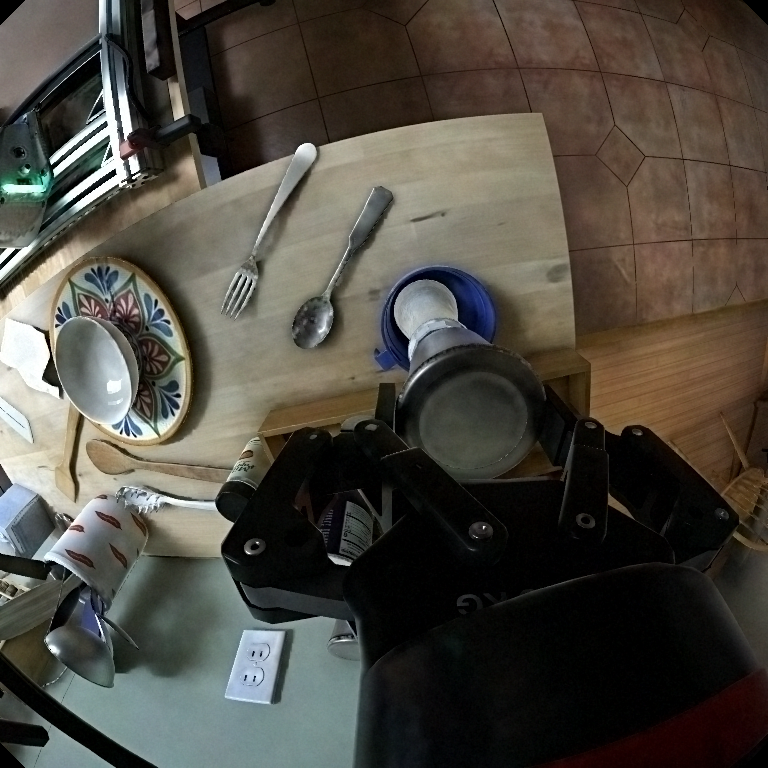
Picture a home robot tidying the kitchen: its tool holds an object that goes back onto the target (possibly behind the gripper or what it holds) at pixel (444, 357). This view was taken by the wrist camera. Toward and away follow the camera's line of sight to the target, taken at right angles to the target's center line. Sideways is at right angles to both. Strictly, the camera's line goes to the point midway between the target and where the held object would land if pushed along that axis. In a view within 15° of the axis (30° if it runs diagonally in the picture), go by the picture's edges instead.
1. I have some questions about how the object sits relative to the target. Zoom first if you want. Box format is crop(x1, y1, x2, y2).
crop(340, 230, 580, 470)
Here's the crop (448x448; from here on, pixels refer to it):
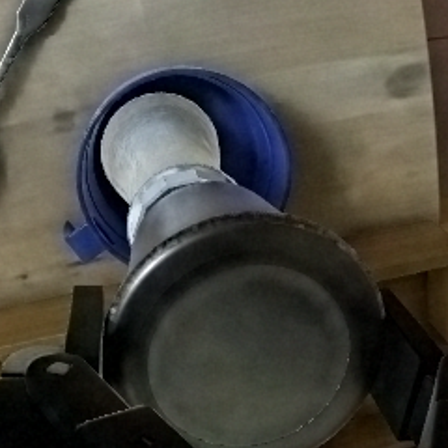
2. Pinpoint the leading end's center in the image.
(210, 259)
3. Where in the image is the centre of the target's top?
(194, 237)
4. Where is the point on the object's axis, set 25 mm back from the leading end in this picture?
(223, 291)
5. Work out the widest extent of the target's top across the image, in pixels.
122
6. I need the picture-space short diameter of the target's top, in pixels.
112
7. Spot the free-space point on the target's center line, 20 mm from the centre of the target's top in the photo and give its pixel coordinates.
(202, 258)
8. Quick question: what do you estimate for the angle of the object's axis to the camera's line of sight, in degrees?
22.0
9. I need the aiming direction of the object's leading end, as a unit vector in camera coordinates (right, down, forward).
[0.03, -0.39, 0.92]
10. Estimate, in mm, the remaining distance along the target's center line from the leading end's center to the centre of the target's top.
39.0 mm
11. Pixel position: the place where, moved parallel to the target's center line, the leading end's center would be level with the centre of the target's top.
(193, 217)
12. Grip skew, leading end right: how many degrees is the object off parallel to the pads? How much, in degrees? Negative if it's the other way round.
-0.3
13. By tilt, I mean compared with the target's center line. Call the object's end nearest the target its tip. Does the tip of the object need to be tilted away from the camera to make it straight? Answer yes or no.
no
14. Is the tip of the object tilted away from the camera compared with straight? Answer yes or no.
yes
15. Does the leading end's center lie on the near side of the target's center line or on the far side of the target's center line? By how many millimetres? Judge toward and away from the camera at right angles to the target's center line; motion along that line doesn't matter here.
7.2 mm to the near side
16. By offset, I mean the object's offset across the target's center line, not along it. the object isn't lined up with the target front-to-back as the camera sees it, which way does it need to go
back, away from the camera
